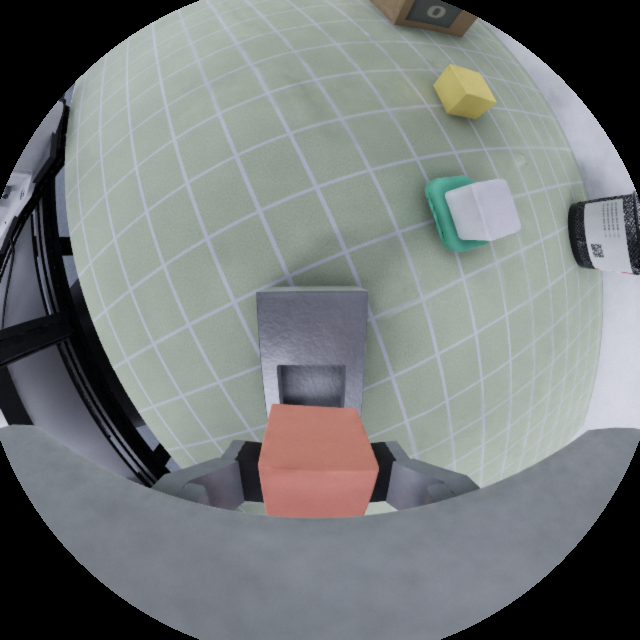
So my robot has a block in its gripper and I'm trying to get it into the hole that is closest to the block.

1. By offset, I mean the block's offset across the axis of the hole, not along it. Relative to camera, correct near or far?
Near
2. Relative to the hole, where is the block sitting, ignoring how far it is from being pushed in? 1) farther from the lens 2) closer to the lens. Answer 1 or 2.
1
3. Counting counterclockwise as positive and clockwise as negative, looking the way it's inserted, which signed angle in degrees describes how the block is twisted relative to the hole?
-4°
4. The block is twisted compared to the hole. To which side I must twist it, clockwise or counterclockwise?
Counterclockwise
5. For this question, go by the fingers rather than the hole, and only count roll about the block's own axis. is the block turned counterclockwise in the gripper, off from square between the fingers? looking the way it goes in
no
